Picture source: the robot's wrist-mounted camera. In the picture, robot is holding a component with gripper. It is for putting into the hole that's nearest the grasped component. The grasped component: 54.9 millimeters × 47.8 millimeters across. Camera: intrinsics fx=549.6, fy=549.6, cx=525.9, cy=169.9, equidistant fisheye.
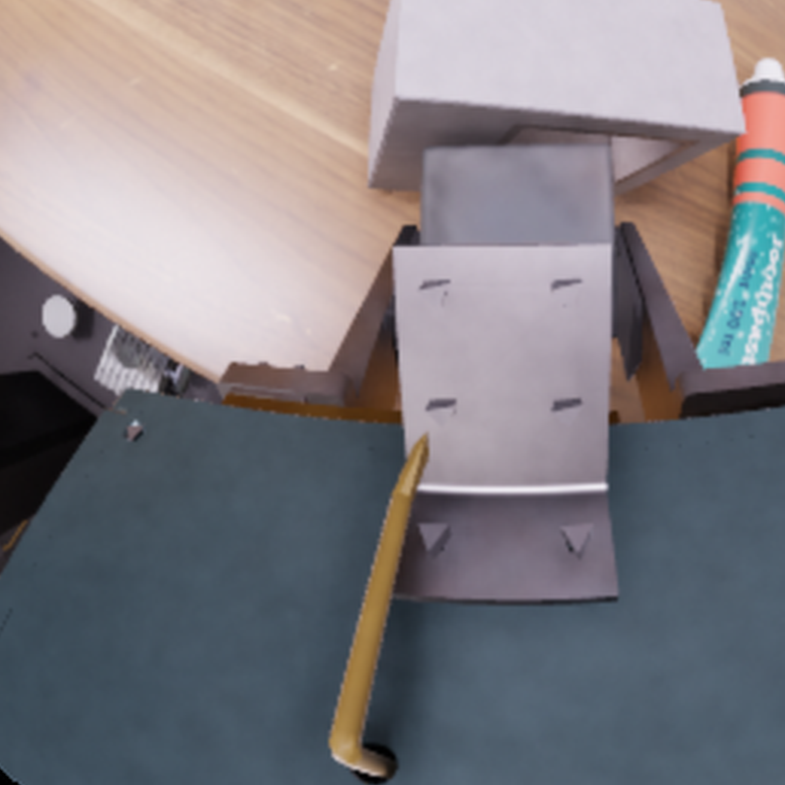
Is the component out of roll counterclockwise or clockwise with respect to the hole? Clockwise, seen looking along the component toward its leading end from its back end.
Counterclockwise

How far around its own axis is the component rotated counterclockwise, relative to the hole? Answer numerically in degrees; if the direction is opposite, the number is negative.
20

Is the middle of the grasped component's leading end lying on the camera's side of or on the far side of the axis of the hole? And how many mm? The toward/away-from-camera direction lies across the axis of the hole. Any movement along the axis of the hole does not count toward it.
Unclear from this view: probably between 15.0 mm to the camera's side and 0.0 mm. I'd look again from closer, or from another side.

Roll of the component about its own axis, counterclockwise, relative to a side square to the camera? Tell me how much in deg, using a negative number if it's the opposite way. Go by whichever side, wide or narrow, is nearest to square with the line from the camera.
1

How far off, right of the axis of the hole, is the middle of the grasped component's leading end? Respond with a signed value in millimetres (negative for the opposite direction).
-20.1

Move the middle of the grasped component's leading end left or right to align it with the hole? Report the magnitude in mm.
Right, 20.1 mm
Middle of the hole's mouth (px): (577,159)
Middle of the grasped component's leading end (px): (517,165)
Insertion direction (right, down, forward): [-0.04, -0.96, 0.27]
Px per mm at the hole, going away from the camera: 0.9
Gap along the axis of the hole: 2.7 mm
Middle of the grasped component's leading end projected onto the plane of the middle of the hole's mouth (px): (517,157)
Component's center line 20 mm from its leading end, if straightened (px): (520,225)
